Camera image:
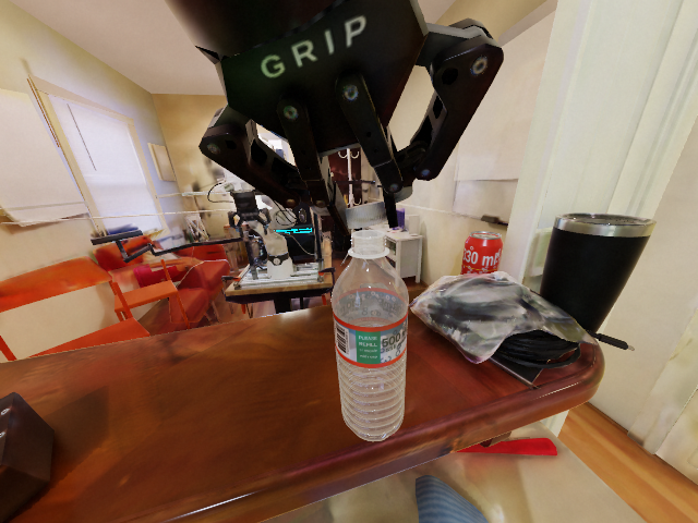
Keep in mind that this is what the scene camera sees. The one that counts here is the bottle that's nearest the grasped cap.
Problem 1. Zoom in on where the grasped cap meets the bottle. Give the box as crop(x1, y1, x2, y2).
crop(300, 170, 410, 280)
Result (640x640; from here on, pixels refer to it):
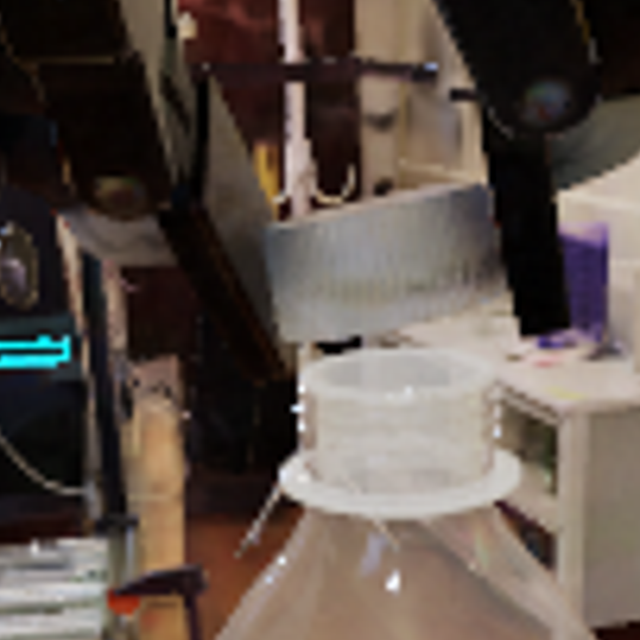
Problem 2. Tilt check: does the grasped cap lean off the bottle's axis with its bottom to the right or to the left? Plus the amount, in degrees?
10 deg right
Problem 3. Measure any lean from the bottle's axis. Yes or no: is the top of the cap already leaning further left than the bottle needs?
yes
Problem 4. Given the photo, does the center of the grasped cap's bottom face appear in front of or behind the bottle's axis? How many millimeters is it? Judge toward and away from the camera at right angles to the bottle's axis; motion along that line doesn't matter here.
Unclear from this view: probably between 5 mm in front and 11 mm behind. A closer look or another angle would help.
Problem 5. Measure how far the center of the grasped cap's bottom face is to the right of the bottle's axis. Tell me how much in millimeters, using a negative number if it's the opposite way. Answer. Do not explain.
0
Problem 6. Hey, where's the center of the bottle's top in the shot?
(397, 368)
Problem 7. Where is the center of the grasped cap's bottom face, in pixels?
(393, 314)
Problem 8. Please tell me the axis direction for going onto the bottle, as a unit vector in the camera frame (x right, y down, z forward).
[0.05, 0.94, 0.35]
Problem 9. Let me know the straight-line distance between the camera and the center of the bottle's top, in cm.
17.0 cm
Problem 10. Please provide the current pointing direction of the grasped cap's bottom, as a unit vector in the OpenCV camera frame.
[0.22, 0.94, 0.28]
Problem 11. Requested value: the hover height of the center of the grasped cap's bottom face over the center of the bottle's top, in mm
6
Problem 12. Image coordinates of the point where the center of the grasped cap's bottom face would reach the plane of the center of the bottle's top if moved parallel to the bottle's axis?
(393, 359)
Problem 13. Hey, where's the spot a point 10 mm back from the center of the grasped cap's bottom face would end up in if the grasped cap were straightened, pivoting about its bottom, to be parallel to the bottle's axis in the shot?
(391, 237)
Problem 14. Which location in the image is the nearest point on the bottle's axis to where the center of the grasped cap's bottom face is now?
(396, 322)
